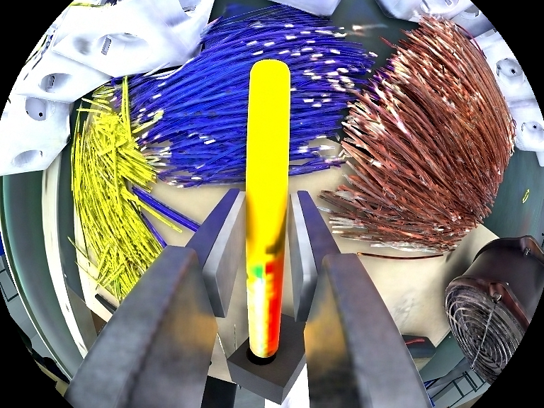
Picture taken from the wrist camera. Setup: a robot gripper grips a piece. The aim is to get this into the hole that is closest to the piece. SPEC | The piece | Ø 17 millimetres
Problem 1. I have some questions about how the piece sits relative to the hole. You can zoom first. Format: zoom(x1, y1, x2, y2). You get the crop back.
zoom(220, 270, 350, 400)
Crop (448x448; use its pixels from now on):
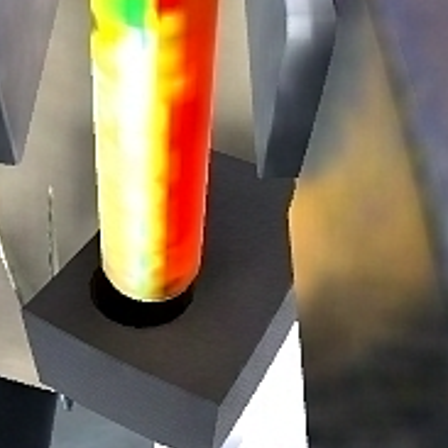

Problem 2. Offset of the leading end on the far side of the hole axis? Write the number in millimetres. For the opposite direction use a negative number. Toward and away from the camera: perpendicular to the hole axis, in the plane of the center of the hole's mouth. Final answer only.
2.1

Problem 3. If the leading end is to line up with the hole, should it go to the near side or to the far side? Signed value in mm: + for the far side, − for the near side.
-2.1

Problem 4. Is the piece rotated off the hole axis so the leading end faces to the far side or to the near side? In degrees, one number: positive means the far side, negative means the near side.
-1.1

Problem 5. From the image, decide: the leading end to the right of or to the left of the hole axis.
Right

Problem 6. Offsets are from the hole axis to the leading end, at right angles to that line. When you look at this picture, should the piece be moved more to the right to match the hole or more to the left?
left
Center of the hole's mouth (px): (141, 287)
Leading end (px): (150, 269)
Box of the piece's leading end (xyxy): [105, 238, 196, 303]
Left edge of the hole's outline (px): (88, 286)
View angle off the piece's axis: 37.5°
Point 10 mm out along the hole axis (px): (141, 256)
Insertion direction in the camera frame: [-0.02, 0.98, 0.20]
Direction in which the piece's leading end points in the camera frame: [-0.03, 0.98, 0.18]
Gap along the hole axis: 2.9 mm
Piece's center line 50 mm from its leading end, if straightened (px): (149, 56)
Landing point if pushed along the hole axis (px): (151, 278)
